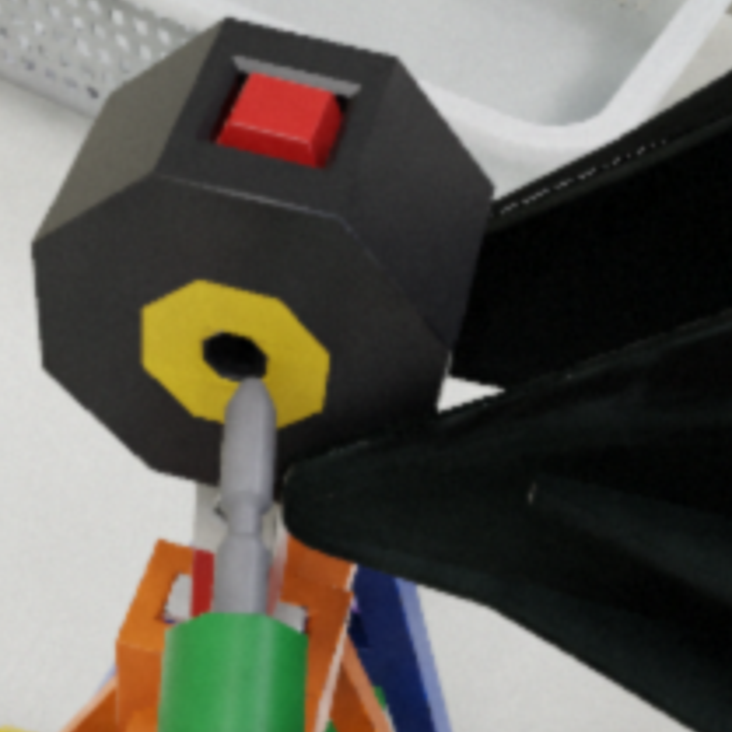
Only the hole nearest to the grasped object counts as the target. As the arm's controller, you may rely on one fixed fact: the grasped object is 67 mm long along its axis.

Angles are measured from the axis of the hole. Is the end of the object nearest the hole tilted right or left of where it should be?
left

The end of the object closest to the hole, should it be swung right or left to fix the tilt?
It should be swung right.

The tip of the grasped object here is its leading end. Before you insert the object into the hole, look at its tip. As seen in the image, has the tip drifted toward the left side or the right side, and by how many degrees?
The left side, 14 degrees

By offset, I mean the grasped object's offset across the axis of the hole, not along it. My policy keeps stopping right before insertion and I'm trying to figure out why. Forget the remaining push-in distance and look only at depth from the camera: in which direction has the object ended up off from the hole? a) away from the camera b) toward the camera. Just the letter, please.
a

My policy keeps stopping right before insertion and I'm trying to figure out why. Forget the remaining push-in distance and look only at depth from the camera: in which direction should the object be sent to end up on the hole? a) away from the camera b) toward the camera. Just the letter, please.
b

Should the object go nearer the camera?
Yes

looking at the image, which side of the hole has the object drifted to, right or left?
right

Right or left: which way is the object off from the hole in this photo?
It's off to the right.

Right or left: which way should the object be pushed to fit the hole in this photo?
It should be pushed to the left.

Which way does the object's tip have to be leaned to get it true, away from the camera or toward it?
Away

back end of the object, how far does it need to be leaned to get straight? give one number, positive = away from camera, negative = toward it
-6°
